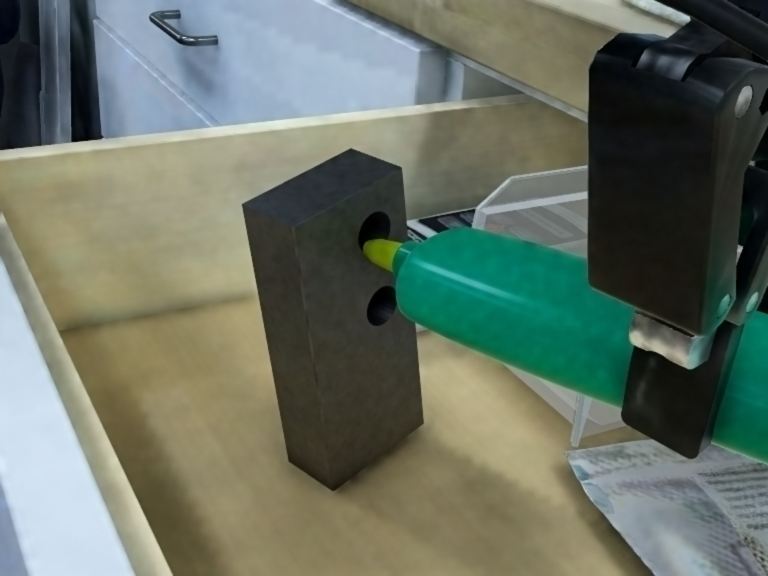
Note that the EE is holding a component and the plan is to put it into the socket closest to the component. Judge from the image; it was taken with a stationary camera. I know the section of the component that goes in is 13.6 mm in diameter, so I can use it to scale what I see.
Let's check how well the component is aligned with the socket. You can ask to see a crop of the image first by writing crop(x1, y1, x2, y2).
crop(310, 170, 480, 340)
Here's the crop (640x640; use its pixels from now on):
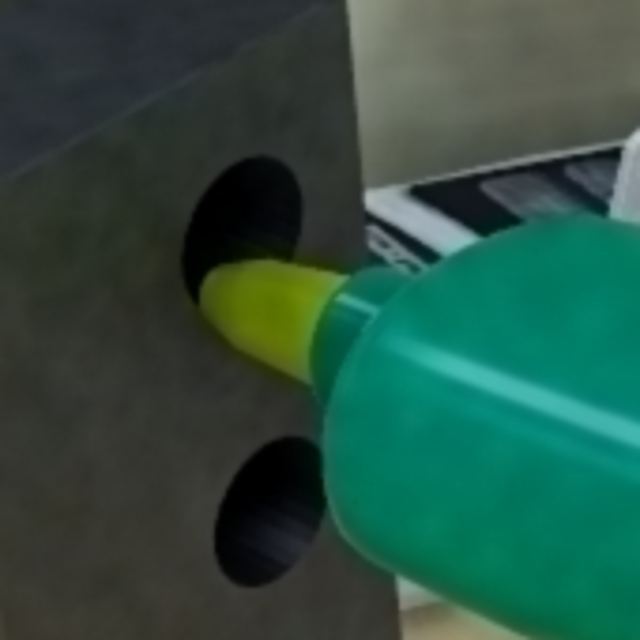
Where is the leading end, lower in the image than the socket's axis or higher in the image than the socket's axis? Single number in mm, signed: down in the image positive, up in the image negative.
+5.4
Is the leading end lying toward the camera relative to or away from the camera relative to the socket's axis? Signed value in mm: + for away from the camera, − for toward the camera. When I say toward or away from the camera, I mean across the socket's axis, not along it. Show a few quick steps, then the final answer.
Leading end at (217, 291), socket at (243, 236)
Gap along the axis ≈ 2.0 mm
Pushed straight in, it lands at (202, 284)
Its miss has a component of 18.2 px toward the camera
Scale that way ≈ 7.3 px/mm
Offset = 18.2 / 7.3 = 2.5 mm
Final answer: -2.5
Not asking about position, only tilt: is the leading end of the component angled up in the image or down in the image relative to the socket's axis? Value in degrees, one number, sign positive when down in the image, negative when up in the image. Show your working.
Leading end at (217, 291)
30 mm back along its center line: (475, 381)
If it were straight, that would be at (468, 405)
The difference has a component of 24.9 px up in the image
At about 12.01 px/mm, that's 24.9 / 12.01 = 2.1 mm
Its tail end leans asin(2.1 / 30) = 4° that way, so its leading end points down in the image
Final answer: +4
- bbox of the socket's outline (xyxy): [182, 155, 302, 316]
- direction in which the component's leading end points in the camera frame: [-0.73, -0.27, 0.63]
